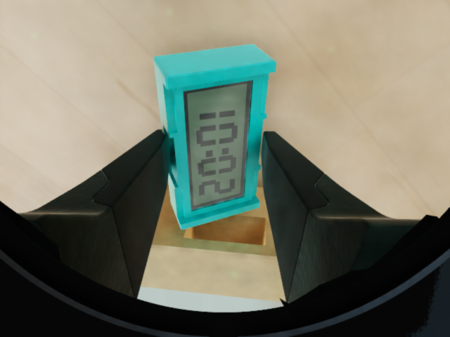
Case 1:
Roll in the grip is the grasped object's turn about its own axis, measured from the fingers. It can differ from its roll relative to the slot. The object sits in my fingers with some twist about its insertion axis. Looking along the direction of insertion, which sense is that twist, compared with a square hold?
Counterclockwise
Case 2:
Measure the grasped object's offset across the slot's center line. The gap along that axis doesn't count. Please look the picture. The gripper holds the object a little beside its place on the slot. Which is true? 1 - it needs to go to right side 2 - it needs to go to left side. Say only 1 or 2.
1
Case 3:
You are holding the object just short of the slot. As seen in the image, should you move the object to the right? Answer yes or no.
Yes
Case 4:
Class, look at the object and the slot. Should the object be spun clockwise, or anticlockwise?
clockwise
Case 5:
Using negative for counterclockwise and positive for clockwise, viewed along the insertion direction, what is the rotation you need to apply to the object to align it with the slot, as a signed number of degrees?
+28°
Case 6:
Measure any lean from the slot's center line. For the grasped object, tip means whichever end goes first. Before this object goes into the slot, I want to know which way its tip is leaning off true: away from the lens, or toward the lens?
Away from the lens
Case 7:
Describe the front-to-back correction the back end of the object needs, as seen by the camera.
Leaning away from the camera
